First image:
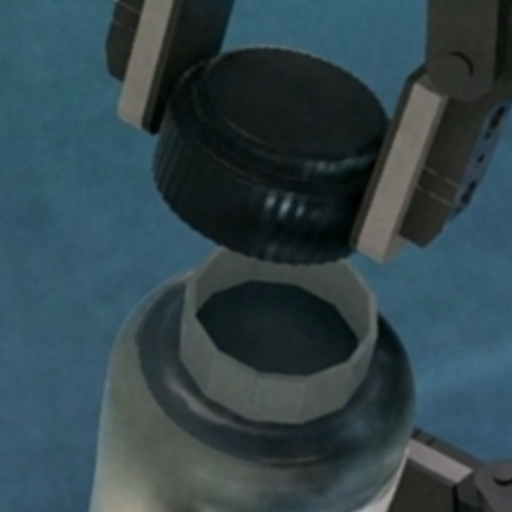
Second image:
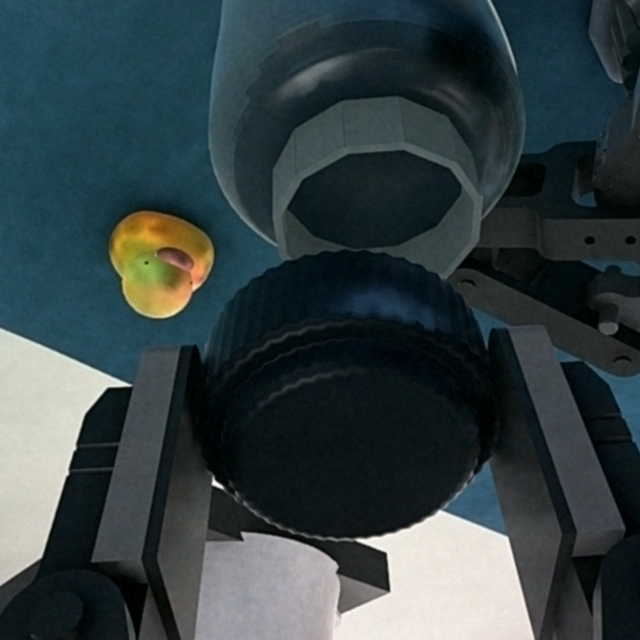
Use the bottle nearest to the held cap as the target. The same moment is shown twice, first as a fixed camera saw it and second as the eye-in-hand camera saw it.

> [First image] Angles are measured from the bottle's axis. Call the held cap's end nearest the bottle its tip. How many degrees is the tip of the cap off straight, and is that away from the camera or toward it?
11°, toward the camera

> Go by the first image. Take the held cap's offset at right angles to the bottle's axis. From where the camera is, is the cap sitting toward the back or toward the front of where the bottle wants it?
back

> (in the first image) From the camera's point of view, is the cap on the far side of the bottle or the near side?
The far side

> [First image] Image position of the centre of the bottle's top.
[282, 305]

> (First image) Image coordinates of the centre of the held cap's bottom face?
[266, 191]

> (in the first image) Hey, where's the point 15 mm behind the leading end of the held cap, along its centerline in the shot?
[287, 122]

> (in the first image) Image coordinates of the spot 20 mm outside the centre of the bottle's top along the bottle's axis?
[298, 232]

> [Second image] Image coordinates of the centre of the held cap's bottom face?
[344, 365]

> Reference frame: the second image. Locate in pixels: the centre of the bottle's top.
[377, 229]

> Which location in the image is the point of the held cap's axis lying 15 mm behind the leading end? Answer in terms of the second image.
[349, 436]

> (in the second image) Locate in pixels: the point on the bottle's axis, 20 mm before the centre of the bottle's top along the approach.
[387, 318]

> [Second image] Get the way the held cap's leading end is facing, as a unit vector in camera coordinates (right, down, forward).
[-0.05, -0.63, 0.77]

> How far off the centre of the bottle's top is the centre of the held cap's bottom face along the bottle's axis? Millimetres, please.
27.4 mm

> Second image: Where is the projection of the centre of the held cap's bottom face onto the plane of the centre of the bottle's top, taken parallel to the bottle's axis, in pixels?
[336, 238]

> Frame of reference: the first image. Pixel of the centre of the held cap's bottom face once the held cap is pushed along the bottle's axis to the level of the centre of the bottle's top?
[245, 292]
